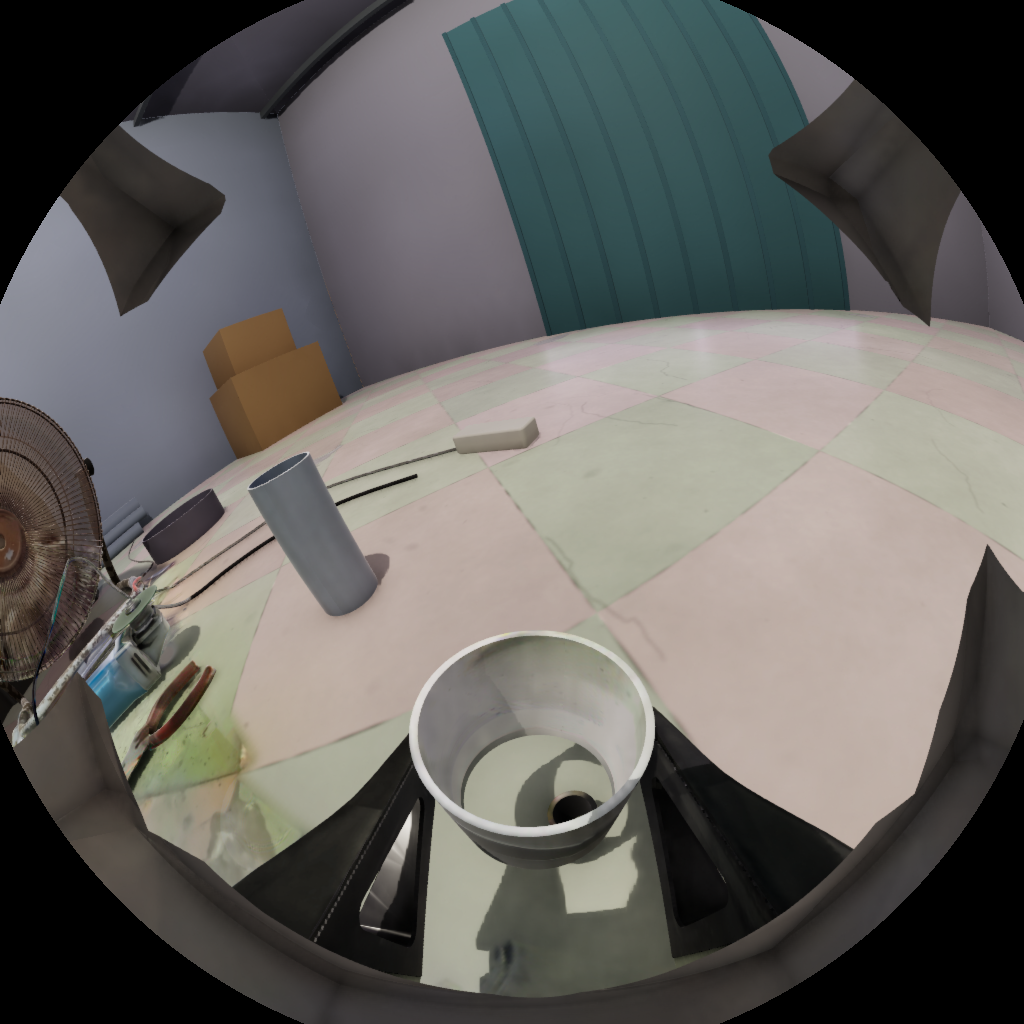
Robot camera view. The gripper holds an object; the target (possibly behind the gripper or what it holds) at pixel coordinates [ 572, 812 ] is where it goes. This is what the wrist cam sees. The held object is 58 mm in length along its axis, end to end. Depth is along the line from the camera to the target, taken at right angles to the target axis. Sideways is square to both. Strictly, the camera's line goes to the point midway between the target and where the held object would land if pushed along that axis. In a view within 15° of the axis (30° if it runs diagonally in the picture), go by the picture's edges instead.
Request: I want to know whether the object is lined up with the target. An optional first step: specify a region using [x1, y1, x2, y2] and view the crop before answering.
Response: [400, 660, 700, 960]
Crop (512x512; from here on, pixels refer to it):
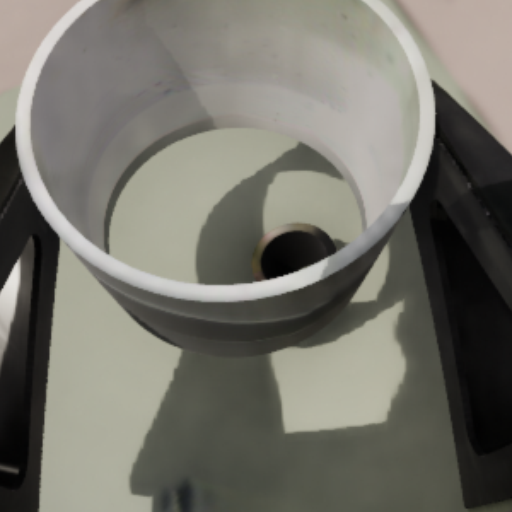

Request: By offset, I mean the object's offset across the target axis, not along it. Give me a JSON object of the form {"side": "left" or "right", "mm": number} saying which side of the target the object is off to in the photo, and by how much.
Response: {"side": "left", "mm": 6}

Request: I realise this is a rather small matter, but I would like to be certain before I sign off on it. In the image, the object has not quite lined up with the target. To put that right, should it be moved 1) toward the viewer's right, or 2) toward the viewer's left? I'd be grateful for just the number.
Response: 1

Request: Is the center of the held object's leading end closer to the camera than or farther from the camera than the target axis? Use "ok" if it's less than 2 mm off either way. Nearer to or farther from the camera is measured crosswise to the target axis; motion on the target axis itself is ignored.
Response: farther

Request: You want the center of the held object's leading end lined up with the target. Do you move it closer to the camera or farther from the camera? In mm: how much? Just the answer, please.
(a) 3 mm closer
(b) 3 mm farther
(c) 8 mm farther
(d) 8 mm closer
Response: d

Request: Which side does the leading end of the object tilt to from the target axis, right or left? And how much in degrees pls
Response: left, 10 deg
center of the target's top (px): (293, 259)
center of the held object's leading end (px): (235, 232)
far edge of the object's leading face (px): (167, 138)
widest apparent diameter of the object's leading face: 274 px
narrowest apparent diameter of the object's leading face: 235 px
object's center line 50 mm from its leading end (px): (225, 126)
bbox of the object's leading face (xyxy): [100, 120, 372, 357]
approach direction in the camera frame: [0.28, 0.83, 0.48]
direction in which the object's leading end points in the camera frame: [0.08, 0.87, 0.49]
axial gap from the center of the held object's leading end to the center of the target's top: 13 mm
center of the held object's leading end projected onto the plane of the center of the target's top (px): (249, 247)
